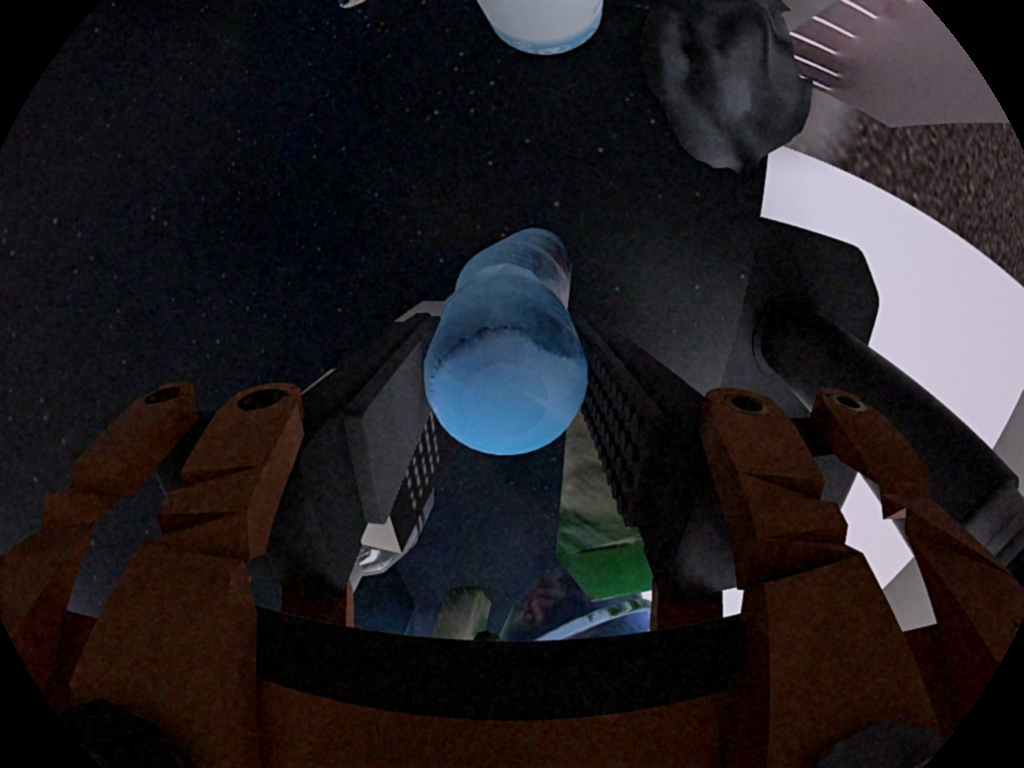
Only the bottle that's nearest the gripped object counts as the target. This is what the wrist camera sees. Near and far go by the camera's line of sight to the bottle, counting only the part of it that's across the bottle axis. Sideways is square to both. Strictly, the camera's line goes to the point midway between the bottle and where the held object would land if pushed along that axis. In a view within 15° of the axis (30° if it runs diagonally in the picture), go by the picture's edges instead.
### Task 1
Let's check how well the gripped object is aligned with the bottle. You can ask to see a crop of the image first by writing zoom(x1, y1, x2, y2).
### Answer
zoom(400, 200, 690, 490)
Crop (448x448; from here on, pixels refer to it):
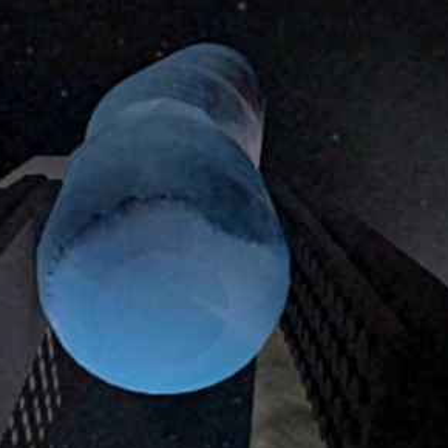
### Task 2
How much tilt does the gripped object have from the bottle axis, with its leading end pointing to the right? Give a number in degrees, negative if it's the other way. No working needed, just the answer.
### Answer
-10
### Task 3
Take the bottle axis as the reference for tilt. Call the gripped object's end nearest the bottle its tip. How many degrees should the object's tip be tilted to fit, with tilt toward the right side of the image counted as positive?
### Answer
10°
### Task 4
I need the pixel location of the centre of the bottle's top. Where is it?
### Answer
(137, 204)
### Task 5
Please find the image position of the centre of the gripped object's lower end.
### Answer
(164, 217)
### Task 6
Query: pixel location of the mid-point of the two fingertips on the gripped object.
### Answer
(163, 231)
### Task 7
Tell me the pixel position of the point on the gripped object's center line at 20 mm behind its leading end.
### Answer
(163, 269)
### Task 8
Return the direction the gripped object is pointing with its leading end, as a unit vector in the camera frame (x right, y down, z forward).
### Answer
[-0.01, -0.49, 0.87]
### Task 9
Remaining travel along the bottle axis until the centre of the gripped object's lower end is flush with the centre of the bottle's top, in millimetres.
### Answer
5.8 mm
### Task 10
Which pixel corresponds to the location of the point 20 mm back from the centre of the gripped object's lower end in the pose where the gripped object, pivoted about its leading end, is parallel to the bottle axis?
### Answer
(141, 263)
